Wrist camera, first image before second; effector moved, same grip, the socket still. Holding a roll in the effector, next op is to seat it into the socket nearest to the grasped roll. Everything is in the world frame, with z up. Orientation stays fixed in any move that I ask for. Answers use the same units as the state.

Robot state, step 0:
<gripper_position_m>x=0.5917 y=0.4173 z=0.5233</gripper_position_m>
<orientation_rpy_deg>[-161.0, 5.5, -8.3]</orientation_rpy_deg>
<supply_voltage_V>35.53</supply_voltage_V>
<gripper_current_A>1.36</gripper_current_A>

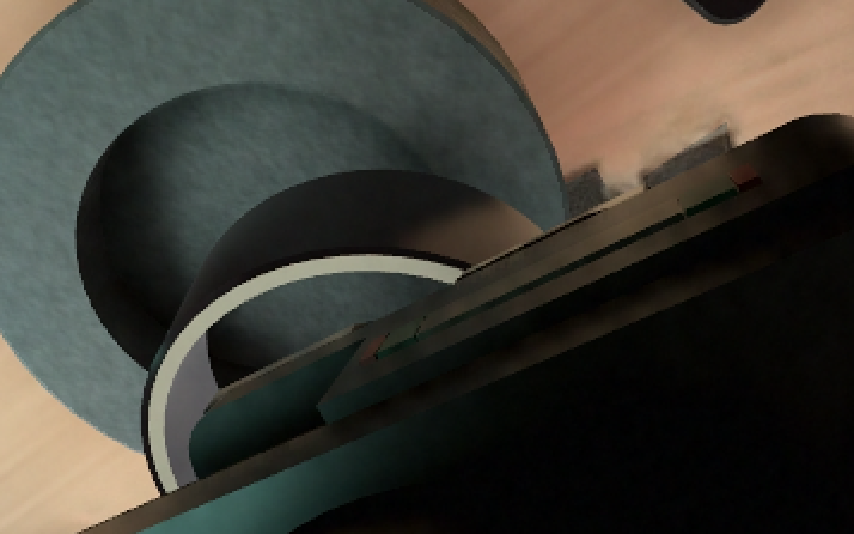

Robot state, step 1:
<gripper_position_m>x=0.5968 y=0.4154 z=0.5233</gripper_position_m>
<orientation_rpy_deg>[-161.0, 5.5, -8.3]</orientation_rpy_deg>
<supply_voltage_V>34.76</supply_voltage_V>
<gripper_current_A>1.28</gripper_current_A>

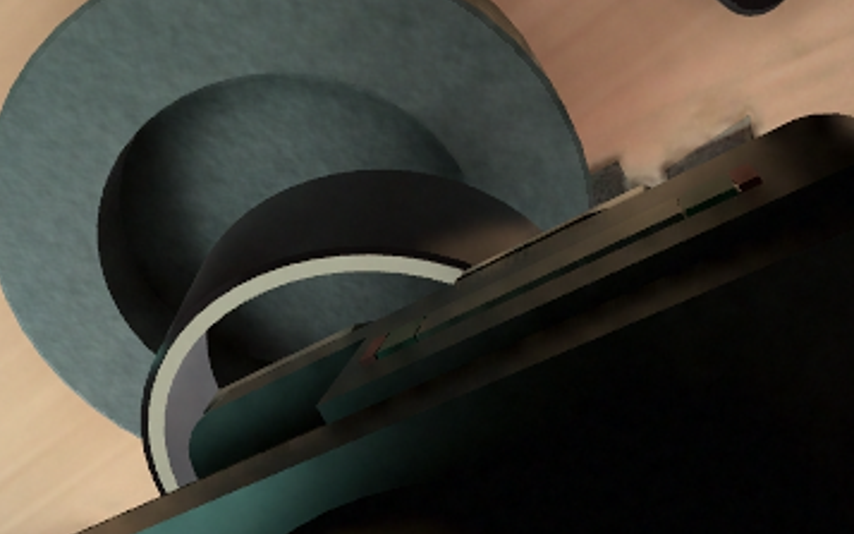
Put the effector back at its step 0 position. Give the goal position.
x=0.5917 y=0.4173 z=0.5233

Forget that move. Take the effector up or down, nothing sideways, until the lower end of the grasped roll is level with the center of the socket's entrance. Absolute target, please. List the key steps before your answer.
Now at x=0.5968 y=0.4154 z=0.5233
Move by x=0.0000 y=0.0000 z=-0.0188
x: 0.5968 + 0.0000 = 0.5968
y: 0.4154 + 0.0000 = 0.4154
z: 0.5233 - 0.0188 = 0.5045
So: x=0.5968 y=0.4154 z=0.5045

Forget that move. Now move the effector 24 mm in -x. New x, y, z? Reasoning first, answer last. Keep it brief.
Now at x=0.5968 y=0.4154 z=0.5233
Move by x=-0.0240 y=0.0000 z=0.0000
x: 0.5968 - 0.0240 = 0.5728
y: 0.4154 + 0.0000 = 0.4154
z: 0.5233 + 0.0000 = 0.5233
So: x=0.5728 y=0.4154 z=0.5233
